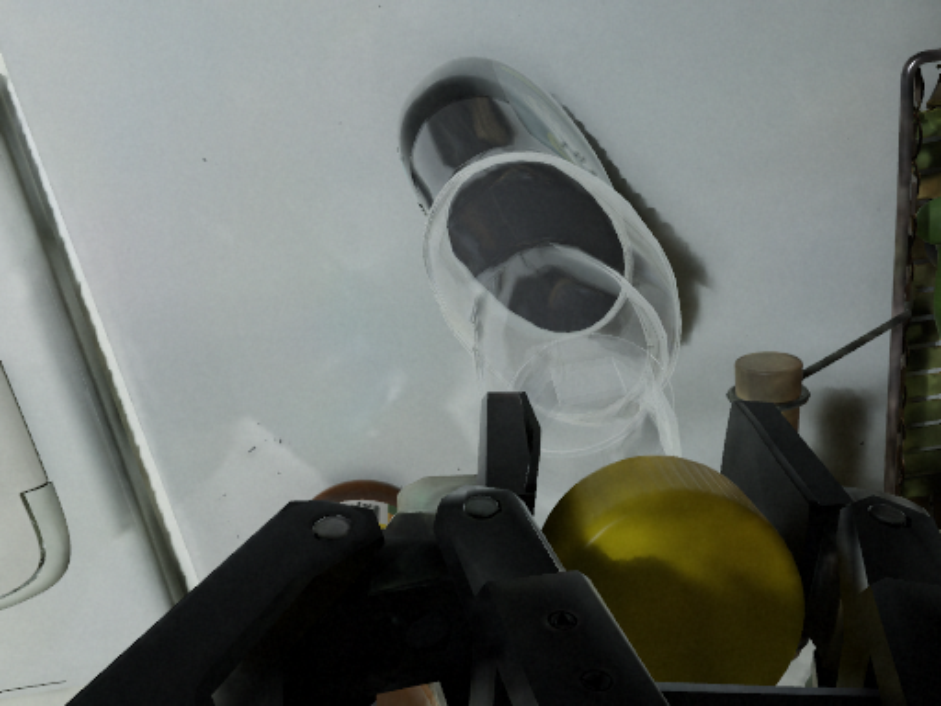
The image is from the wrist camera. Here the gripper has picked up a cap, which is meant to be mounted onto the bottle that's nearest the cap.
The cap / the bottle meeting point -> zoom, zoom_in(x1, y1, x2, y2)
zoom_in(400, 246, 860, 706)
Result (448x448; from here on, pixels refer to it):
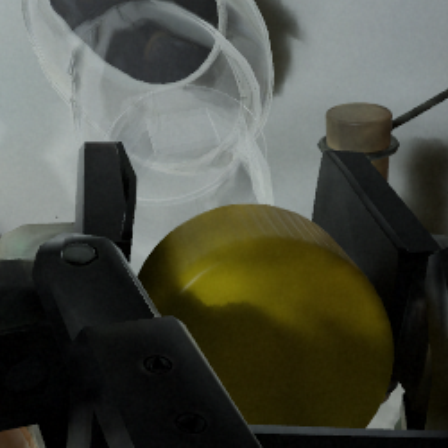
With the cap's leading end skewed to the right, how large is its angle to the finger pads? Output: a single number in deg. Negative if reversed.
-1
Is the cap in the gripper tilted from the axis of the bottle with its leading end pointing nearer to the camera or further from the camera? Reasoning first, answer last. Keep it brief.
If it were straight, the cap would be seen about 38° from end-on
It's seen about 25° from end-on
Its back end leans 38 - 25 = 13° nearer to the camera, so its leading end points further from the camera
So: Further
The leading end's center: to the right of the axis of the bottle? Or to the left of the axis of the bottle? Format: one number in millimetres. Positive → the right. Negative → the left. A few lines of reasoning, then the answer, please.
Leading end at x=244, y=315, bottle at x=197, y=210
Gap along the axis ≈ 30.9 mm
Pushed straight on, it lands at x=208, y=211
Its miss has a component of 9.5 px to the right
Scale that way ≈ 5.62 px/mm
Offset = 9.5 / 5.62 = 1.7 mm
So: +1.7
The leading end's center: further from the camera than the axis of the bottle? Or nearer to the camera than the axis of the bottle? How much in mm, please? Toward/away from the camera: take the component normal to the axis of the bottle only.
0.8 mm further
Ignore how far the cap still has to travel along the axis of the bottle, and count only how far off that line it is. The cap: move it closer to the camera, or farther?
Closer
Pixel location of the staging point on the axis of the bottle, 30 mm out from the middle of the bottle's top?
x=230, y=310
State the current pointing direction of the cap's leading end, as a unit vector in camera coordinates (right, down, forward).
[-0.03, -0.18, 0.98]
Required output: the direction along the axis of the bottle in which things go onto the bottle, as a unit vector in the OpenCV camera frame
[-0.04, -0.40, 0.92]
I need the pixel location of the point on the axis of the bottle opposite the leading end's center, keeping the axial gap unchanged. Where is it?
x=231, y=314
